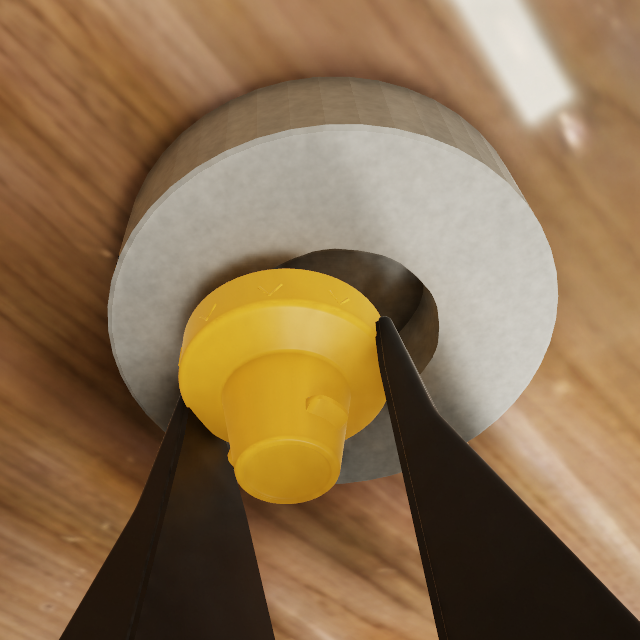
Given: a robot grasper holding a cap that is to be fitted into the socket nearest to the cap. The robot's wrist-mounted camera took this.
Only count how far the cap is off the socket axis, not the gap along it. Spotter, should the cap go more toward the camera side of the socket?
No
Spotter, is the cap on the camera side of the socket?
Yes
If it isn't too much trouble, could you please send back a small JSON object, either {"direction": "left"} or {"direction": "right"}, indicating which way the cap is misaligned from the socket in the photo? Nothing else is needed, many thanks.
{"direction": "left"}
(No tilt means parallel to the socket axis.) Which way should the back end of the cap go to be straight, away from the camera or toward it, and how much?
Toward the camera, 2.9 degrees.
